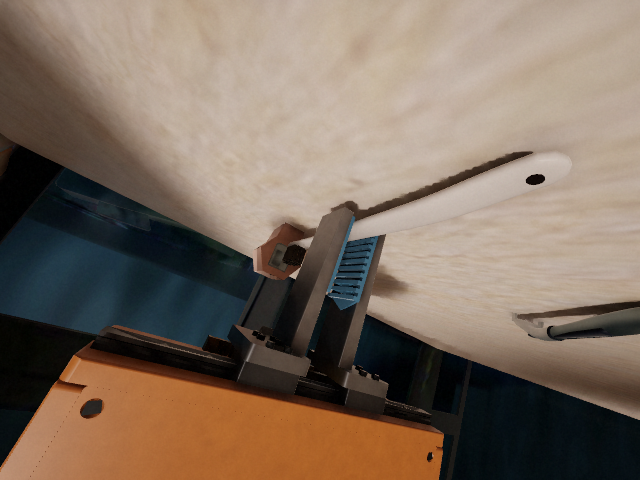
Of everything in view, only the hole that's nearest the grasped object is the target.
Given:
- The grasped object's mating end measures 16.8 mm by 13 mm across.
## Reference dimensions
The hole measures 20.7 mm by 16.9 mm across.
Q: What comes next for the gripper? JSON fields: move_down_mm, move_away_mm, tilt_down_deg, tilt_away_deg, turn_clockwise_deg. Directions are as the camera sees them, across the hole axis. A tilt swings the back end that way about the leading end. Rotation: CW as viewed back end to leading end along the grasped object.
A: {"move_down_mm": 0.0, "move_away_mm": -1.5, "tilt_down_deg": 1, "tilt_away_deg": -7, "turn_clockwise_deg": 2}

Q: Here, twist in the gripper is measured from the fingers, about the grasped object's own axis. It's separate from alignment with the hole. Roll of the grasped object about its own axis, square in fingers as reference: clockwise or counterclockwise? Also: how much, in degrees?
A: counterclockwise, 0.4°

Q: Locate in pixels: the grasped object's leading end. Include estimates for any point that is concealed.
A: (289, 255)

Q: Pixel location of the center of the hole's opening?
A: (281, 257)

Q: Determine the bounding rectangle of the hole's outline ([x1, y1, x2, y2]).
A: [268, 243, 294, 271]

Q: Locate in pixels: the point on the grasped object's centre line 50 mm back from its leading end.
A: (319, 247)

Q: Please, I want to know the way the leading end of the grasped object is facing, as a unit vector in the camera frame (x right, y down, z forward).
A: [-0.51, 0.16, 0.84]

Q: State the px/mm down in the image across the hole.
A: 1.1

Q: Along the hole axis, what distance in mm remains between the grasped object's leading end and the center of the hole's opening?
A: Hard to tell from this far: roughly 1 to 24 mm. A closer look would settle it.

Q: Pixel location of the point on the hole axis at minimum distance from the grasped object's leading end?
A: (287, 255)

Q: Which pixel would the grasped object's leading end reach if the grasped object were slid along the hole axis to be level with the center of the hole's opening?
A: (283, 256)

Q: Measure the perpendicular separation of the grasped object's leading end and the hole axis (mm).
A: 2 mm
